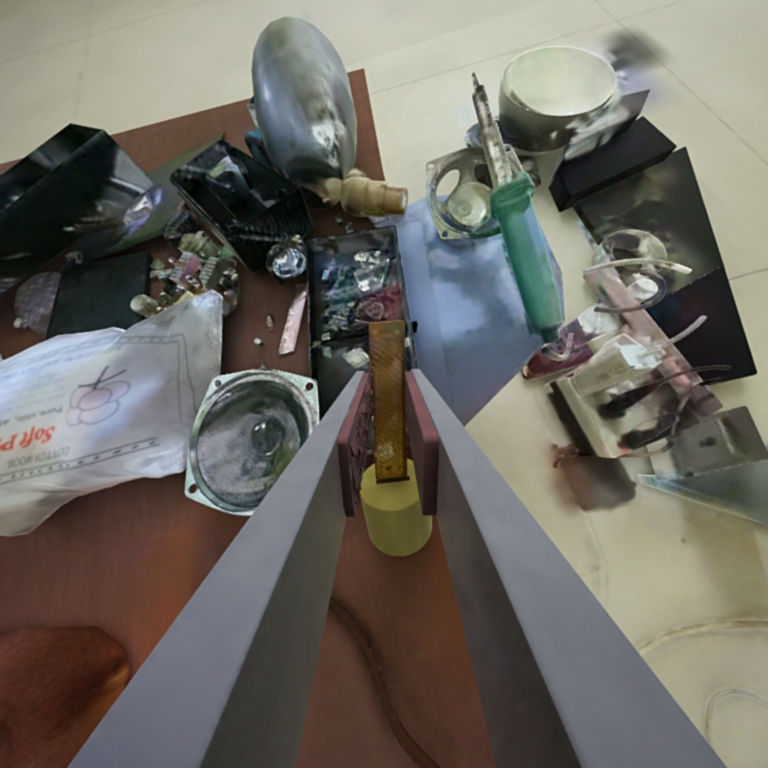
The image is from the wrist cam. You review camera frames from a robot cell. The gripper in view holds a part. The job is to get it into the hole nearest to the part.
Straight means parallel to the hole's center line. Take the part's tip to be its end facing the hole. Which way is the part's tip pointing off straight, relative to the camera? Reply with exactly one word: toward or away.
toward
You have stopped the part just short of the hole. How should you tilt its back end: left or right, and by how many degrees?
Left, 6°
